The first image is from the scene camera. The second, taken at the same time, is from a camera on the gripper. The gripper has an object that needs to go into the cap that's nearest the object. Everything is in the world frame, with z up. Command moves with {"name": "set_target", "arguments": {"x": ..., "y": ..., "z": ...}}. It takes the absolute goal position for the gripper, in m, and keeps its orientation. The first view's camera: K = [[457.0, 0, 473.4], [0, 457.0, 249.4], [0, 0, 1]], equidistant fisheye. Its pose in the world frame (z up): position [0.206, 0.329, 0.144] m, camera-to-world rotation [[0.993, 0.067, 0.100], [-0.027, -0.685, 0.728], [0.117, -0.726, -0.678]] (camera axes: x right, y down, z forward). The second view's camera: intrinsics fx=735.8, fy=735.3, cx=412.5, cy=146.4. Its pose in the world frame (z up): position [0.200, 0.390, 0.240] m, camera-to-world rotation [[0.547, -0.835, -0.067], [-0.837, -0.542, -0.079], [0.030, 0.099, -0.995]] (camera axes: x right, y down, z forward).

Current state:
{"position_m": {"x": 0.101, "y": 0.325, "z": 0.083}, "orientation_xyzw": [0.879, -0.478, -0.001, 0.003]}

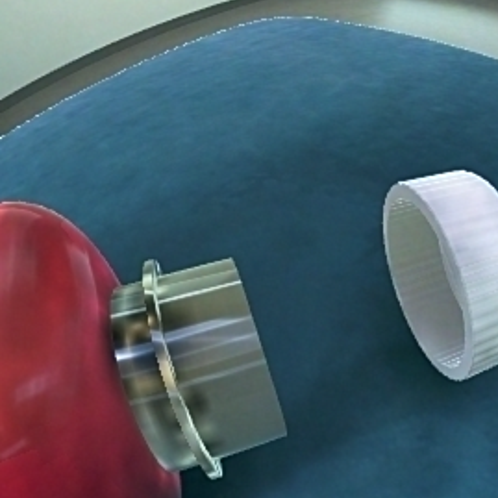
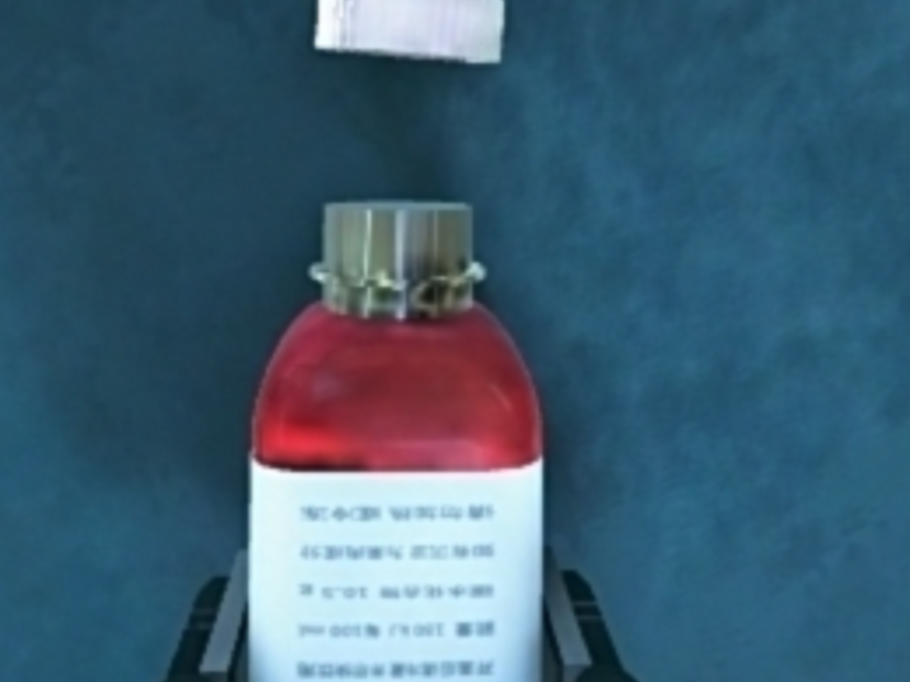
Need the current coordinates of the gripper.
{"x": 0.101, "y": 0.325, "z": 0.083}

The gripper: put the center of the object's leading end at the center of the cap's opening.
{"name": "set_target", "arguments": {"x": 0.130, "y": 0.341, "z": 0.085}}
